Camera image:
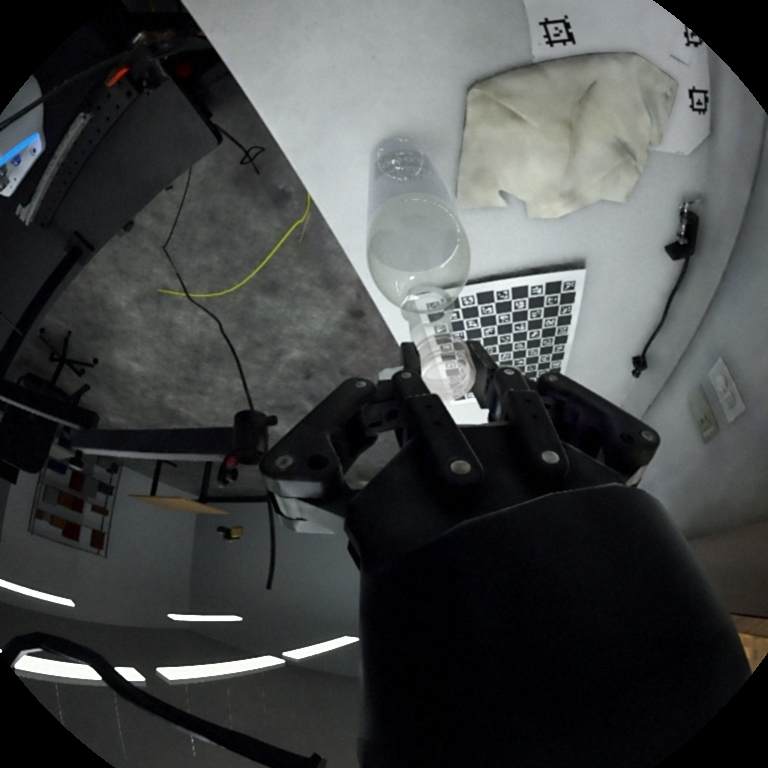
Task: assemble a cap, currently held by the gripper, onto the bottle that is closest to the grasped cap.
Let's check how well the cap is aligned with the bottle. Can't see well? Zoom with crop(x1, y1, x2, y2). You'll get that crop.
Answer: crop(350, 270, 490, 410)
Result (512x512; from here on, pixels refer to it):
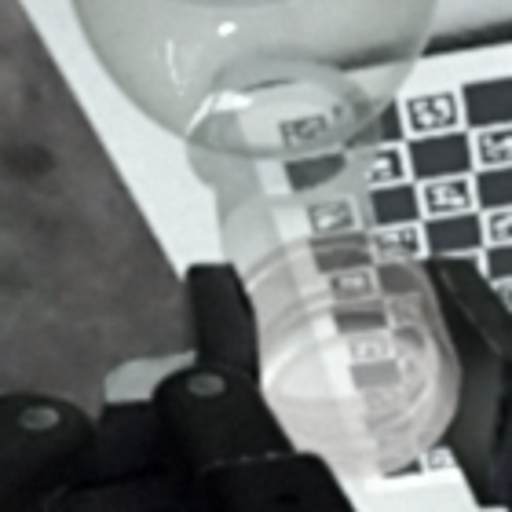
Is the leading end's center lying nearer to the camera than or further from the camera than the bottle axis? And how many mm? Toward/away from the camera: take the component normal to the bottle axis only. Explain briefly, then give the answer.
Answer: Leading end at (330, 318), bottle at (284, 148)
Gap along the axis ≈ 29.6 mm
Pushed straight on, it lands at (307, 172)
Its miss has a component of 26.5 px further from the camera
Scale that way ≈ 4.36 px/mm
Offset = 26.5 / 4.36 = 6.1 mm
So: 6.1 mm further
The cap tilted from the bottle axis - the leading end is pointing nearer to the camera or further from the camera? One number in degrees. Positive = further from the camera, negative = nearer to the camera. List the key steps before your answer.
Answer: If it were straight, the cap would be seen about 54° from end-on
It's seen about 39° from end-on
Its rear end leans 54 - 39 = 15° nearer to the camera, so its leading end points further from the camera
So: 15
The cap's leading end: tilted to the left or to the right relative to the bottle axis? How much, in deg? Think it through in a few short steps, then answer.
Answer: Leading end at (330, 318)
10 mm back along its center line: (342, 362)
If it were straight, that would be at (339, 375)
The difference has a component of 4.4 px to the right
At about 7.13 px/mm, that's 4.4 / 7.13 = 0.6 mm
Its rear end leans asin(0.6 / 10) = 3° that way, so its leading end points to the left
So: 3 degrees left
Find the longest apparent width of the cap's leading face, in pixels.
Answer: 212
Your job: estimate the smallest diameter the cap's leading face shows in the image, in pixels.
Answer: 166
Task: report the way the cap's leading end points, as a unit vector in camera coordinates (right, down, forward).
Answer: [-0.02, -0.67, 0.74]
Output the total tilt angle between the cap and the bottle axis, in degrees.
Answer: 15
